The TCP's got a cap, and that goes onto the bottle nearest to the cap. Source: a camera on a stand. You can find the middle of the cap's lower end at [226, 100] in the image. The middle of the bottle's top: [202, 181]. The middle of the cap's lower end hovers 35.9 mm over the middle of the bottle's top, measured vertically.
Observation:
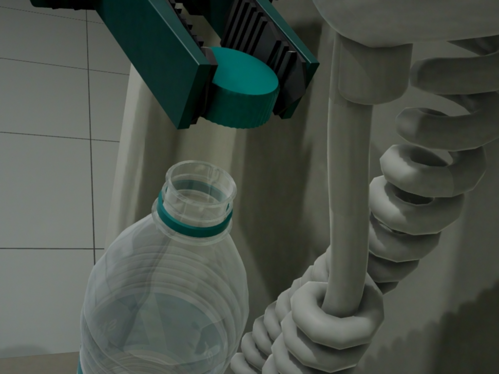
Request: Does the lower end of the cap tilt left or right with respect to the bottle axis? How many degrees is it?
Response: left, 1°
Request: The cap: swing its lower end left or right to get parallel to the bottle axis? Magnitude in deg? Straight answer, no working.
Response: right, 1°
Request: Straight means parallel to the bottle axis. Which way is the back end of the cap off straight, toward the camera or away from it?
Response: Toward the camera, by 3°.
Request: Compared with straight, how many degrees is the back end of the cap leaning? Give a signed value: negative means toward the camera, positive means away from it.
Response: -3°
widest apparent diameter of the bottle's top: 73 px
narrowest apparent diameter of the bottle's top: 43 px
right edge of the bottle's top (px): [237, 191]
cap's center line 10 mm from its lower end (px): [234, 74]
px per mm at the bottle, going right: 2.6
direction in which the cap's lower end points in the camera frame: [-0.29, 0.73, 0.61]
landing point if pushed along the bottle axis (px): [203, 182]
